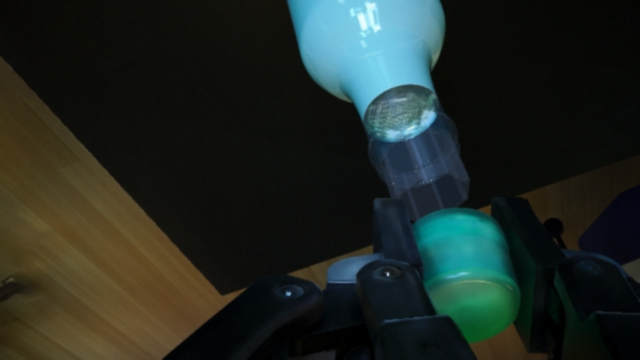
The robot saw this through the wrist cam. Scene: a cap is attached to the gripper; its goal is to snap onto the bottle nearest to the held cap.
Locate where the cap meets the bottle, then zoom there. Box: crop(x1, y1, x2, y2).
crop(300, 70, 570, 340)
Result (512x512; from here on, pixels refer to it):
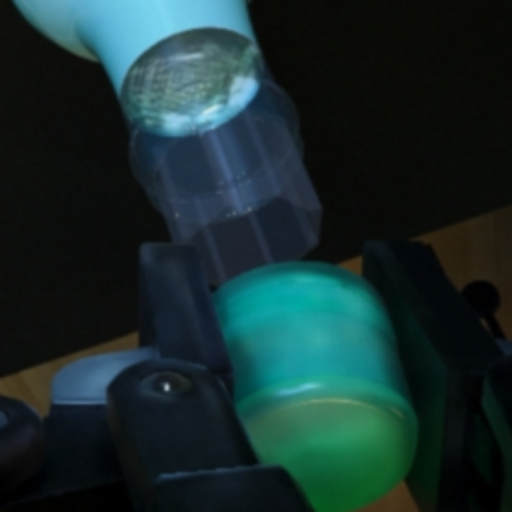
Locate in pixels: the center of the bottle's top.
(251, 241)
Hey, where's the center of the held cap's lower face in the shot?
(287, 334)
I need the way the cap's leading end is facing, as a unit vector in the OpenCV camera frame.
[-0.01, -0.63, 0.77]
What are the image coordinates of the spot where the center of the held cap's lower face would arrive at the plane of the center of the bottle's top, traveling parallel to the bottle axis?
(252, 240)
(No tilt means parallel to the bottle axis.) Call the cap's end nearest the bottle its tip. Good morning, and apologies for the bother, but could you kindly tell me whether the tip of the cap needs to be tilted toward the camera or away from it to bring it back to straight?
Toward
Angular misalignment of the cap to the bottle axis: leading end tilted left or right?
Right
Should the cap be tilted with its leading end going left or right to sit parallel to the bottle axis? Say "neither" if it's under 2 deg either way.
Left
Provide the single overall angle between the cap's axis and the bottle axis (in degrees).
13 deg
